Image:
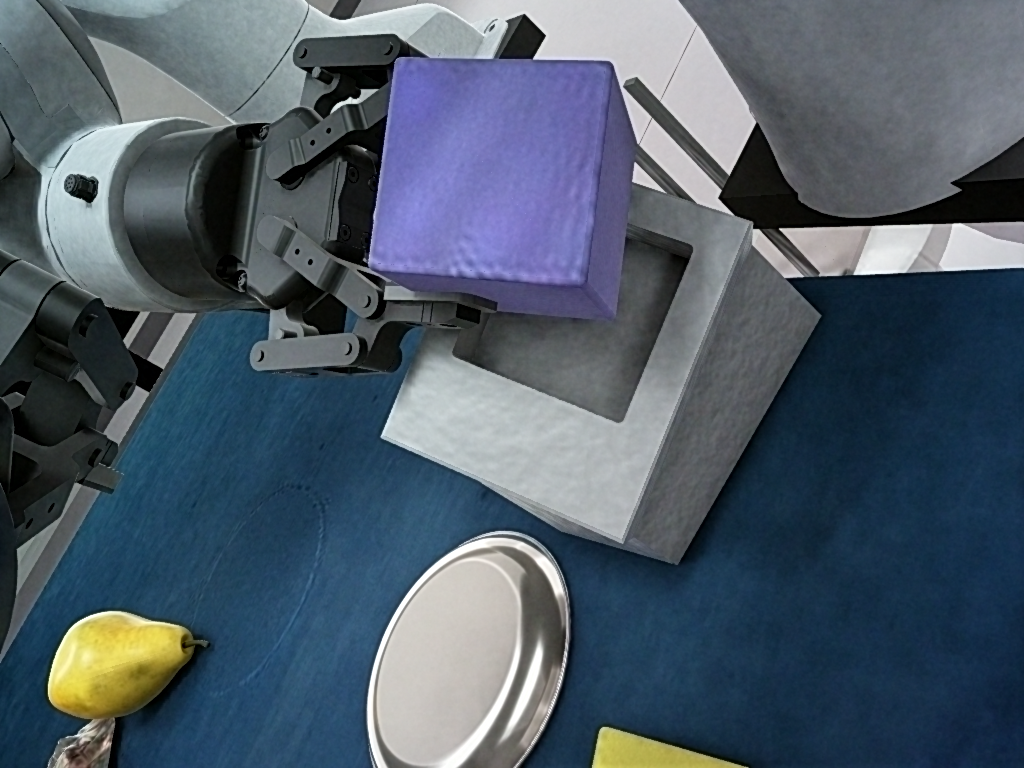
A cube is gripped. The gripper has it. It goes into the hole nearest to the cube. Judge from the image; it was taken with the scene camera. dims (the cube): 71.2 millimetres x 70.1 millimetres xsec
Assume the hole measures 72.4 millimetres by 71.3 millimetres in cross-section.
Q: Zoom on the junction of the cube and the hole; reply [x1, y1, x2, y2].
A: [240, 0, 830, 590]
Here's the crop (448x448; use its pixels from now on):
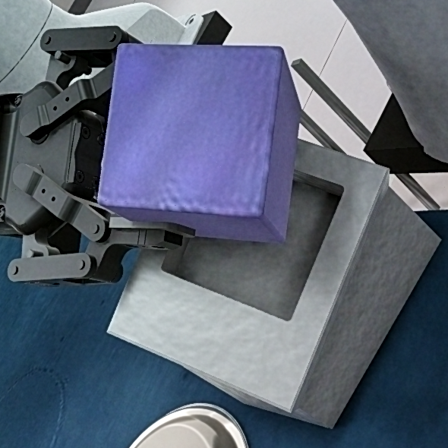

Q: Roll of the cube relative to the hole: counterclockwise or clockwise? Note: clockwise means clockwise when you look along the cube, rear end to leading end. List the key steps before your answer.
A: Across its leading end, its midline runs from (216, 238) to (232, 102)
Matched to the hole, that would run from (198, 234) to (250, 105)
So it's rolled about 15° counterclockwise
=> counterclockwise

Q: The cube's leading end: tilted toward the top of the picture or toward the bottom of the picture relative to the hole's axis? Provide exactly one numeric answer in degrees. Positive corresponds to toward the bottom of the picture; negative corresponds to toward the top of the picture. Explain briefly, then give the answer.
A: Leading end at (224, 170)
50 mm back along its center line: (200, 142)
If it were straight, that would be at (200, 141)
The difference has a component of 1.0 px toward the bottom of the picture
At about 2.23 px/mm, that's 1.0 / 2.23 = 0.4 mm
Its rear end leans asin(0.4 / 50) = 0° that way
=> 0

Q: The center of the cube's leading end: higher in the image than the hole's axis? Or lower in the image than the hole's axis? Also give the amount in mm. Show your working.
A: Leading end at (224, 170), hole at (250, 229)
Gap along the axis ≈ 1.3 mm
Pushed straight in, it lands at (224, 170)
Its miss has a component of 60.1 px toward the top of the picture
Scale that way ≈ 1.95 px/mm
Offset = 60.1 / 1.95 = 30.8 mm
=> higher, 30.8 mm

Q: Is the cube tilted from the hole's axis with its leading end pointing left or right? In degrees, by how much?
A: 0°
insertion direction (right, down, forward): [0.24, 0.09, 0.97]
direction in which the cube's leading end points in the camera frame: [0.23, 0.08, 0.97]
